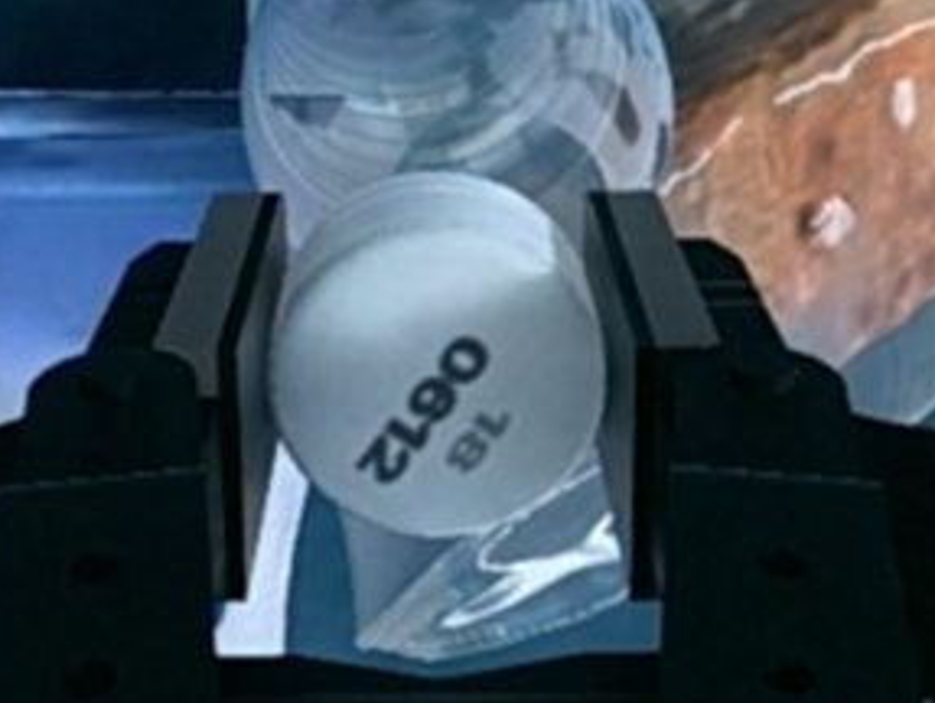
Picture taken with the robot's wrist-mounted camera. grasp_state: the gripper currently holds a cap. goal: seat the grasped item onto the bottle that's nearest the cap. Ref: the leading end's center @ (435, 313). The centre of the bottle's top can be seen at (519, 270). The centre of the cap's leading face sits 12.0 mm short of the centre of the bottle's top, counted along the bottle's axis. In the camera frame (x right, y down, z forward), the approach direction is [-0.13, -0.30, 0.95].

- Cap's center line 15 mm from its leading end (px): (436, 384)
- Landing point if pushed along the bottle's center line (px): (420, 257)
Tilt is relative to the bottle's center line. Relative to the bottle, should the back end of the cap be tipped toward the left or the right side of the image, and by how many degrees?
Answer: Toward the right side, 5 degrees
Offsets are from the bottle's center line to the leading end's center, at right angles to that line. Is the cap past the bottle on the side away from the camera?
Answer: No
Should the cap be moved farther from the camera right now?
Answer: Yes
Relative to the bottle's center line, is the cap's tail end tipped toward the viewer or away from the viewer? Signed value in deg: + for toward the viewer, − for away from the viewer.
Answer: 7
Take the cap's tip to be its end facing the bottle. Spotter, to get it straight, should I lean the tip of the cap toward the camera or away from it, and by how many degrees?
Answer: Toward the camera, 7°
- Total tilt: 9 degrees
